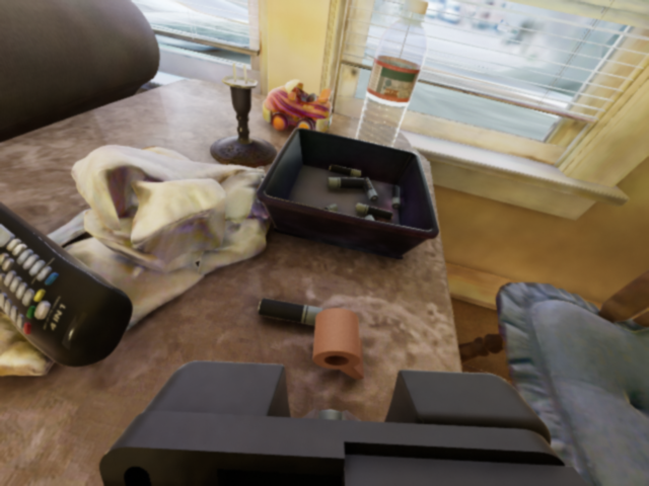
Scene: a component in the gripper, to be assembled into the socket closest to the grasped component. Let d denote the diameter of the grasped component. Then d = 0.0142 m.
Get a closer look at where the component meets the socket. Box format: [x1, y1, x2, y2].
[290, 320, 400, 430]
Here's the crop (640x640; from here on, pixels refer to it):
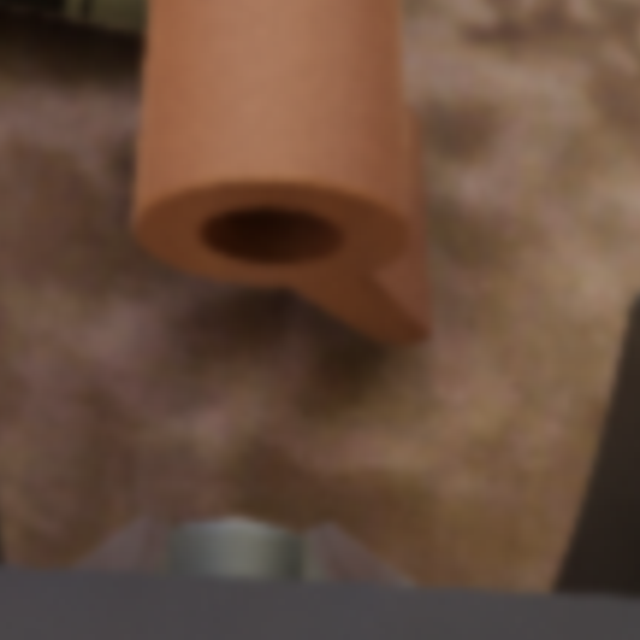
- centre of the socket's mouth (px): x=271, y=236
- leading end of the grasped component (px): x=237, y=524
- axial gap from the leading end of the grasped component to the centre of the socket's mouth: 2.54 cm
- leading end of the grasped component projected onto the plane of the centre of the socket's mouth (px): x=244, y=252
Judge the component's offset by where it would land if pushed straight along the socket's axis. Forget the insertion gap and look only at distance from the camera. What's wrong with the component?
Too far from the camera.
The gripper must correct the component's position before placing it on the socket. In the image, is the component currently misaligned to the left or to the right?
To the left
